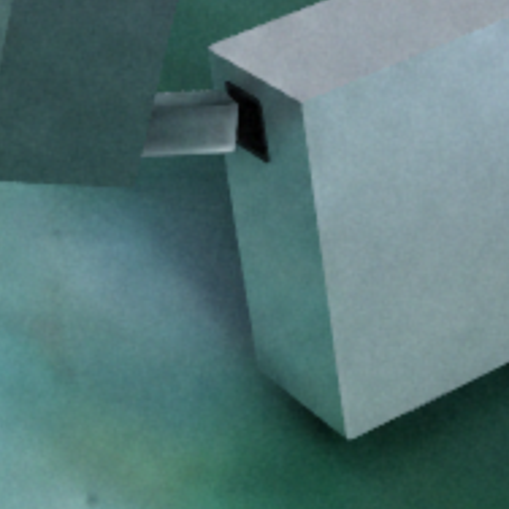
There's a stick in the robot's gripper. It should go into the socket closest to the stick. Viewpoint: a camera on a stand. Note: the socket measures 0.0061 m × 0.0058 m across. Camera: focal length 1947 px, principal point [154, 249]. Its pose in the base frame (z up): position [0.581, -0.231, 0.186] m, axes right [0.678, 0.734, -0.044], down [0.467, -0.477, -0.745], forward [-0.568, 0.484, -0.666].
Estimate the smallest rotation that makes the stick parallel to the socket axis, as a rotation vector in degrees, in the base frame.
[12, -2, 13]

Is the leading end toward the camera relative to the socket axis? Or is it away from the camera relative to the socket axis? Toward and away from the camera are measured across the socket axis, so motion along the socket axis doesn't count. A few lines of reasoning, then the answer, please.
Leading end at [229, 120], socket at [247, 122]
Gap along the axis ≈ 1.1 mm
Pushed straight in, it lands at [238, 116]
Its miss has a component of 6.7 px away from the camera
Scale that way ≈ 4.05 px/mm
Offset = 6.7 / 4.05 = 1.7 mm
So: Away

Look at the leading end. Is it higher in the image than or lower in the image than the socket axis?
Higher

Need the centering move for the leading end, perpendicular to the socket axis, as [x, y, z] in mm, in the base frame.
[1.8, -0.4, 0.5]

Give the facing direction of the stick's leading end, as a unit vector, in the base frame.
[0.42, 0.89, -0.20]

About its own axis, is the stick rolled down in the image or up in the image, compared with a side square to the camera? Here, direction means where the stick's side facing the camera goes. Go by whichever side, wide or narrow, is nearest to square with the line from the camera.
Down
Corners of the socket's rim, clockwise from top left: [228, 87], [258, 104], [266, 157], [236, 138]
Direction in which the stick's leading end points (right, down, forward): [0.94, -0.08, 0.33]
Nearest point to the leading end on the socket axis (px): [238, 125]
